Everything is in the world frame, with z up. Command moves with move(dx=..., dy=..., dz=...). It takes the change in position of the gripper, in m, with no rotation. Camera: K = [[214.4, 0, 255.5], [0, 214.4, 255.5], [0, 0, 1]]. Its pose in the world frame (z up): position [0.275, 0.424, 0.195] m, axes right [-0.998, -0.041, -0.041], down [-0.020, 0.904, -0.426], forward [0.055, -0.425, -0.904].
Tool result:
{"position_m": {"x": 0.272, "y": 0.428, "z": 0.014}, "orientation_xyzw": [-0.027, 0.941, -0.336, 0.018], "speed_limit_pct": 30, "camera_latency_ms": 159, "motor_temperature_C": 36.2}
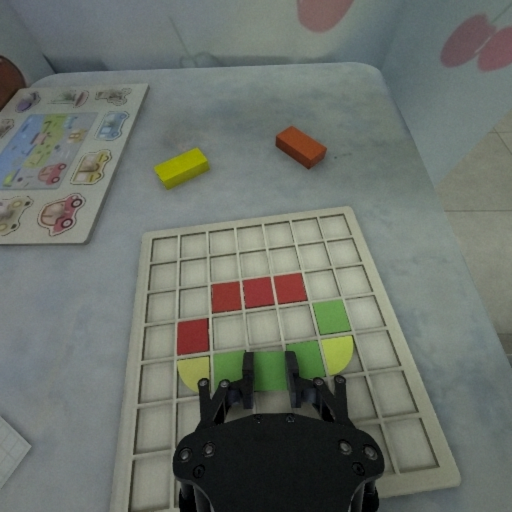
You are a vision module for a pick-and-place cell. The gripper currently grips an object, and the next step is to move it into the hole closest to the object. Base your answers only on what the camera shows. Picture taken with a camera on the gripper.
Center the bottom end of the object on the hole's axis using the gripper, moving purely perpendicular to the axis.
move(dx=0.001, dy=-0.003, dz=0.000)

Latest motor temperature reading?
36.2 C

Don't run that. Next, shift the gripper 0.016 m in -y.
move(dx=0.000, dy=-0.016, dz=0.000)
